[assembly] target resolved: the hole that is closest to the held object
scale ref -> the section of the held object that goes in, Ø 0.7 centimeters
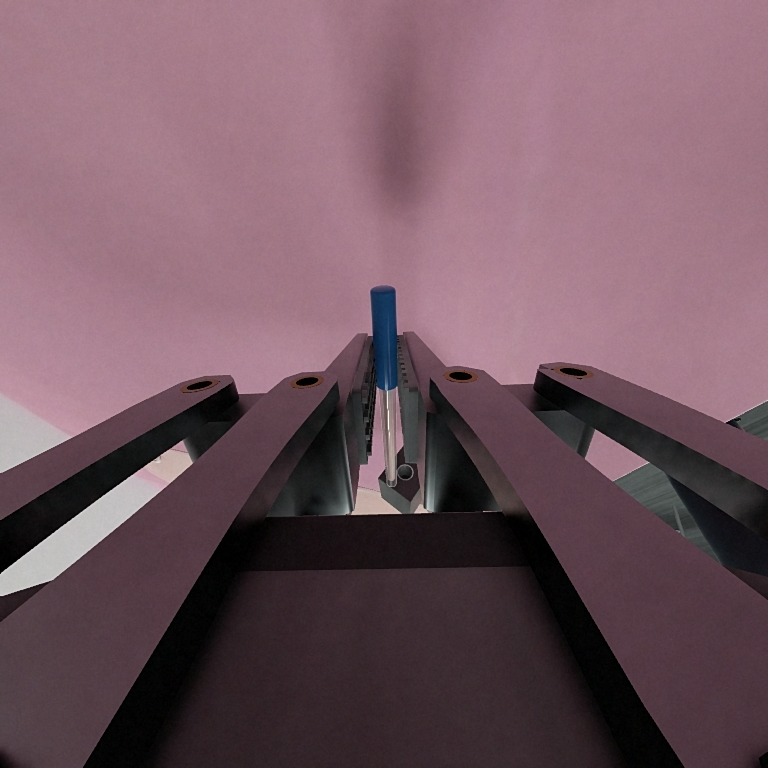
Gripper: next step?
Swing the held object's tail end 6.7 degrees towards the camera, pivoting on its leading end. Shift the held object 9.3 mm right and 8.0 mm away from the camera. Then guide it straight in.
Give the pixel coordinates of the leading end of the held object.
x=391, y=482
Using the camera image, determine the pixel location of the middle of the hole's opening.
x=405, y=472
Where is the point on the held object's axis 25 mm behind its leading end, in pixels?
x=390, y=460
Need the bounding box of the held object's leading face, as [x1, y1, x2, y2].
[386, 478, 396, 487]
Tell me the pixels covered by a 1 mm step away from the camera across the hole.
1.4
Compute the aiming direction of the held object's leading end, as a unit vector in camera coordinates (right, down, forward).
[0.04, 0.77, 0.63]
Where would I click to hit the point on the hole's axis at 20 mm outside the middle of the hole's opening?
x=405, y=458
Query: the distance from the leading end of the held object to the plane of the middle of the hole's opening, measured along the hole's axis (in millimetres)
2.3
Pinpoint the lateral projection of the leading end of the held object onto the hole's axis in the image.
x=405, y=470
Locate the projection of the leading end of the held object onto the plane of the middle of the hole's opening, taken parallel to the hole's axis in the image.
x=391, y=484
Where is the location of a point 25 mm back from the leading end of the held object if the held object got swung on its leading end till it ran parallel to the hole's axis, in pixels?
x=390, y=465
